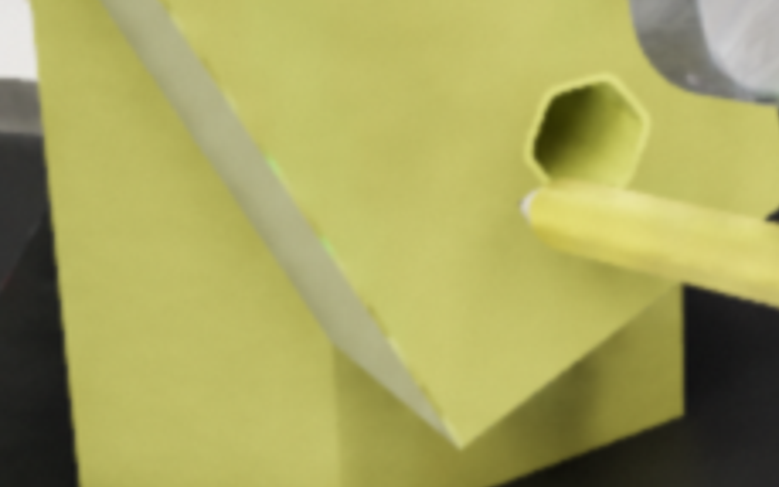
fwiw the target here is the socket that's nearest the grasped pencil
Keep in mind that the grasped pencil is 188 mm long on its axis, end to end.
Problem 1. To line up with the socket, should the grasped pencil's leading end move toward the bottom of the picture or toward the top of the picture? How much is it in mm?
Up, 5.9 mm
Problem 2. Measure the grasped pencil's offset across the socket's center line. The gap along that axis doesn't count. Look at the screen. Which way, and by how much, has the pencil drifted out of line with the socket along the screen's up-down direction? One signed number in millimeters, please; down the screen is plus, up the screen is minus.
+5.9 mm
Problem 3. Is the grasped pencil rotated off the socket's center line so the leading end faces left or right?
Right
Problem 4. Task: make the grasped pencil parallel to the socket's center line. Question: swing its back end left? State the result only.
No
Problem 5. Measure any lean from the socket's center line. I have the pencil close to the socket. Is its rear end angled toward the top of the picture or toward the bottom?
Top
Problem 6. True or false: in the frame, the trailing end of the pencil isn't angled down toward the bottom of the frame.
True
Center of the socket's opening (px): (587, 138)
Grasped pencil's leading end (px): (520, 203)
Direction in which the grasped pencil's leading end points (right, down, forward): [-0.38, -0.12, 0.92]
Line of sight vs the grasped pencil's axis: 19.9°
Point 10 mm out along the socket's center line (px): (625, 162)
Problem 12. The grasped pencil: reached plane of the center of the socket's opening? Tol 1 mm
Yes
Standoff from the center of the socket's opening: 0.3 mm
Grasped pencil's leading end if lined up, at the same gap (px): (588, 138)
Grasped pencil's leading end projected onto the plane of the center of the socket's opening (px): (519, 202)
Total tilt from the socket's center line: 10.9°
